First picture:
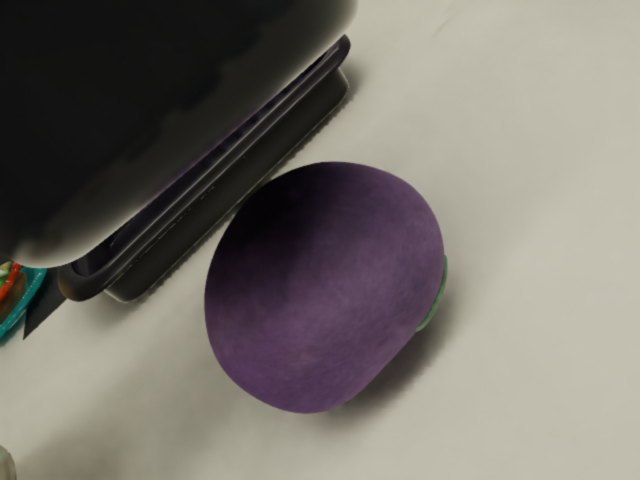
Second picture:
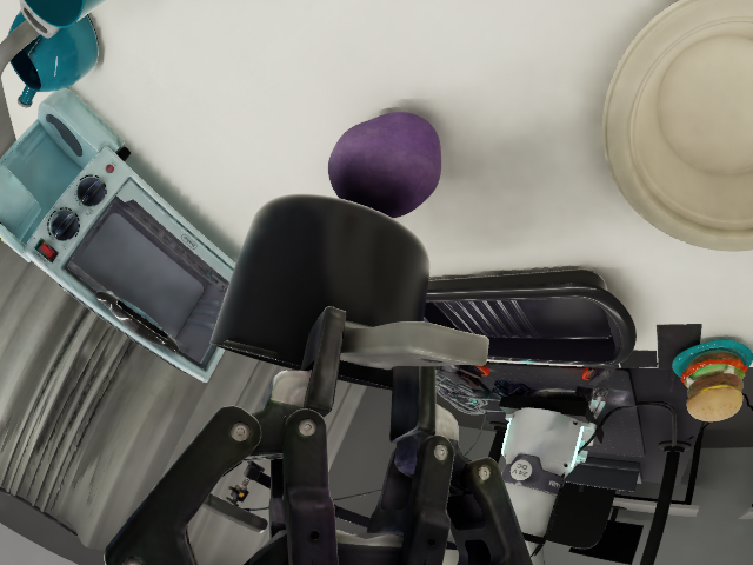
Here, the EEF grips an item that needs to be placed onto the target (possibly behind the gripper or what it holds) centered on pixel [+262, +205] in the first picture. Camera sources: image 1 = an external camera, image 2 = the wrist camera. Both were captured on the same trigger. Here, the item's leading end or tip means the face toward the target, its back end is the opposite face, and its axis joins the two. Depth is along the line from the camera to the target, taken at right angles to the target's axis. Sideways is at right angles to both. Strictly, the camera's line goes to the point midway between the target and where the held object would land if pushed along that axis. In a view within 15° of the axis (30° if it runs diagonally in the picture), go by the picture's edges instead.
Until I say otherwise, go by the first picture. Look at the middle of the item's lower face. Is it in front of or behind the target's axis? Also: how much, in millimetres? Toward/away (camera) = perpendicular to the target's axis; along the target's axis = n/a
3.4 mm behind

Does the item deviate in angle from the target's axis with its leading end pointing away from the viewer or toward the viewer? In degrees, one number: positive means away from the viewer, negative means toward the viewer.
-16.1

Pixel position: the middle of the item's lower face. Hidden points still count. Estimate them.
(215, 141)

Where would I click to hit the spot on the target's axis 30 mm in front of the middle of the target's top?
(186, 125)

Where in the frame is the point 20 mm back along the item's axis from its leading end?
(161, 78)

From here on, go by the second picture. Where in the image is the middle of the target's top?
(358, 201)

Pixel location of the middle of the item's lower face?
(344, 231)

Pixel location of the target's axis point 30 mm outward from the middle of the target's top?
(337, 238)

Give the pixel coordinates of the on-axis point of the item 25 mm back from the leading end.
(332, 270)

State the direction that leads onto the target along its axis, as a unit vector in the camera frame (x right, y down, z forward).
[0.39, -0.81, 0.44]

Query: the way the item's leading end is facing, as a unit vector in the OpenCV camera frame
[0.24, -0.94, 0.23]

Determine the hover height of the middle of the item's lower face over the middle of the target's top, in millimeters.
21.1

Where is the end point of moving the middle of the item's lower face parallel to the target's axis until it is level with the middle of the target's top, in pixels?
(358, 205)

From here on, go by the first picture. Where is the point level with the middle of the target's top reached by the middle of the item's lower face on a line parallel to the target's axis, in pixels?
(265, 195)
